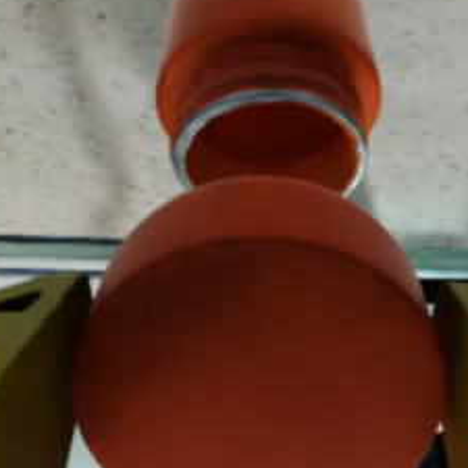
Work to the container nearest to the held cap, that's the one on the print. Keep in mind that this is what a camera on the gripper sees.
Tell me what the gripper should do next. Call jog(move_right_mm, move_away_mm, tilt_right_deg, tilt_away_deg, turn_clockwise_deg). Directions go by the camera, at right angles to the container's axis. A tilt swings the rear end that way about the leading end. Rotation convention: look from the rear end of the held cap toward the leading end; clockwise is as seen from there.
jog(2.1, 5.6, 1, 25, 0)

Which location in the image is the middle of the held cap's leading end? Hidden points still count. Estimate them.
(260, 315)

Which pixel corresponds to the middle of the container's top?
(270, 165)

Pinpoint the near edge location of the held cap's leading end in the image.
(258, 174)

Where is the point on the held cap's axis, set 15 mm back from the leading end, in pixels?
(259, 384)

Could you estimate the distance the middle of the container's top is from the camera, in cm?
13.0 cm

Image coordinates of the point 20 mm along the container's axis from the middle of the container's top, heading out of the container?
(272, 246)

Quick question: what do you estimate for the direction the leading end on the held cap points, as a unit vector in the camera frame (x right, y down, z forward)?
[-0.01, -0.32, 0.95]

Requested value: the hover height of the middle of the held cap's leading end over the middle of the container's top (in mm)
36 mm

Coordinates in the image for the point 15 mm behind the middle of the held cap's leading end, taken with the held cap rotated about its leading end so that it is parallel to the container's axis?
(261, 413)

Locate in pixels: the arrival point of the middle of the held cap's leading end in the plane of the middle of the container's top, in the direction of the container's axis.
(259, 147)
